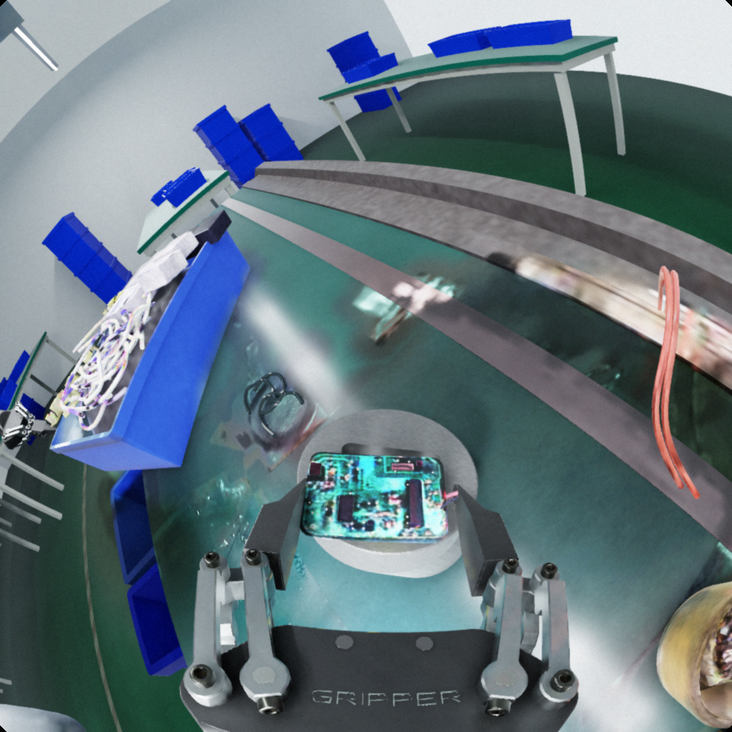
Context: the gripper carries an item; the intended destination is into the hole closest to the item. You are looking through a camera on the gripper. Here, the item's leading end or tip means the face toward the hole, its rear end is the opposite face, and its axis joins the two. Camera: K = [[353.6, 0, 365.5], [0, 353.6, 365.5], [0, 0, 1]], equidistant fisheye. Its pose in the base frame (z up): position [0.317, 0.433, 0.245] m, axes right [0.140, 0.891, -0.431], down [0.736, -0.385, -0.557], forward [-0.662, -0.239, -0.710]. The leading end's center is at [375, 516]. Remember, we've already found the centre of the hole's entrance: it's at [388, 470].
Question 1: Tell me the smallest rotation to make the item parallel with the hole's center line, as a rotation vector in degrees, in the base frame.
[-2, -6, 3]

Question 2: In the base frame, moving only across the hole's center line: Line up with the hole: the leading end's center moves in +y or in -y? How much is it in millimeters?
+y, 9 mm

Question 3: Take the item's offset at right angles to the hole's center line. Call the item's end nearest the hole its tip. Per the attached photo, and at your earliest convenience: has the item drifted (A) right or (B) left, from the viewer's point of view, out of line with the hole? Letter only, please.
B

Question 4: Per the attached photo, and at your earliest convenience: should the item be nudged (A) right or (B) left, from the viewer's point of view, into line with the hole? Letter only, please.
A

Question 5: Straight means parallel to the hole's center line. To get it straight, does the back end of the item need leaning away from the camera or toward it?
Away from the camera

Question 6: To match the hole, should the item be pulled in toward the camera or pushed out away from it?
Pushed out

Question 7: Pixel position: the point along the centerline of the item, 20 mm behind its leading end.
[377, 499]

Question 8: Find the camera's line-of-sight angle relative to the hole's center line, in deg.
37 degrees

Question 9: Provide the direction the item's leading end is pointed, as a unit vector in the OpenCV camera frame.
[-0.02, 0.73, 0.68]

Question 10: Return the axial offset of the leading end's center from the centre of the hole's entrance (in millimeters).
7 mm

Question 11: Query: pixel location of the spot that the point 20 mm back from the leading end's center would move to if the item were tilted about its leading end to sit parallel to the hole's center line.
[378, 494]

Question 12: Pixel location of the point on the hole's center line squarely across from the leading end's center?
[389, 463]
